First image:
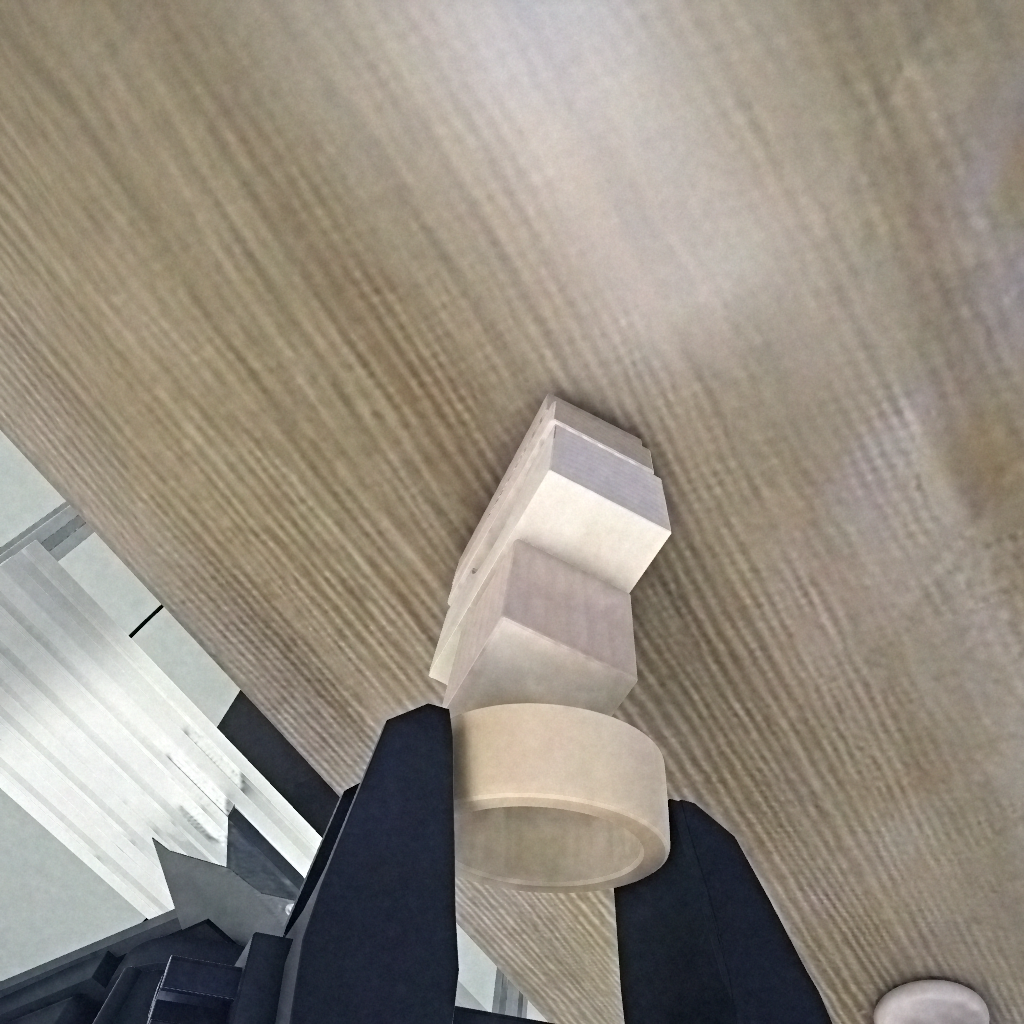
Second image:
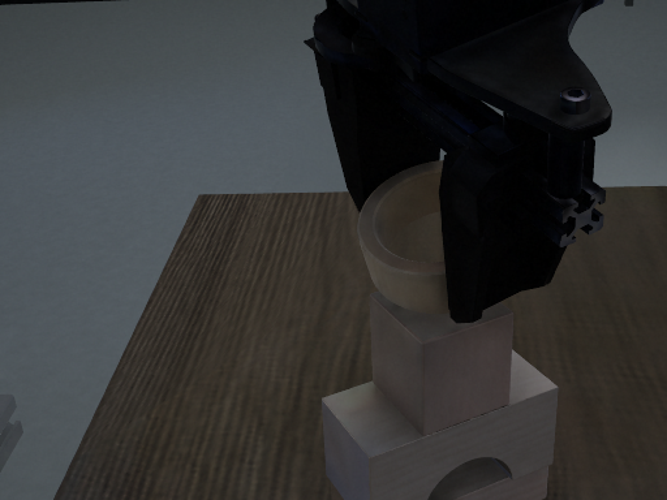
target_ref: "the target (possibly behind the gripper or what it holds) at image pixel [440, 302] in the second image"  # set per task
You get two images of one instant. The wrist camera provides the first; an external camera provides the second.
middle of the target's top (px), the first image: [535, 702]
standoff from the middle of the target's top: 15.7 mm
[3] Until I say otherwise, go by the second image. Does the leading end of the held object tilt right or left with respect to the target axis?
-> right
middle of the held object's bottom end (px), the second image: [446, 253]
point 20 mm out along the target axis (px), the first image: [527, 780]
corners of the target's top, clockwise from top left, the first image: [501, 614], [641, 681], [566, 781], [435, 722]
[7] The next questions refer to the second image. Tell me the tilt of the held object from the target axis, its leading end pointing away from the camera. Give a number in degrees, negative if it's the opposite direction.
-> +18
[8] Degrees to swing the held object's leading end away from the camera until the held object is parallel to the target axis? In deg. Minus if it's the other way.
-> -18
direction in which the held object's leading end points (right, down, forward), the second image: [0.24, 0.68, 0.69]
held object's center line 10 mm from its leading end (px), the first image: [539, 821]
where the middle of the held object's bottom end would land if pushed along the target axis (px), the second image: [446, 304]
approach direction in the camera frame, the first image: [0.09, -0.44, 0.89]
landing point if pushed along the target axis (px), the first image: [546, 704]
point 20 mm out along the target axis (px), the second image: [440, 236]
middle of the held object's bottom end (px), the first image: [541, 764]
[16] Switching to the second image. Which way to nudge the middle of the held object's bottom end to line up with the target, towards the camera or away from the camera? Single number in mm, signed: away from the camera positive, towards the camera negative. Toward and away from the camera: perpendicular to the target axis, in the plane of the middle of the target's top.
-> +1.2
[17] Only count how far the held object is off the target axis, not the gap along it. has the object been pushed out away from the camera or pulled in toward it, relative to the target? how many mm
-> pulled in toward the camera, 1.2 mm
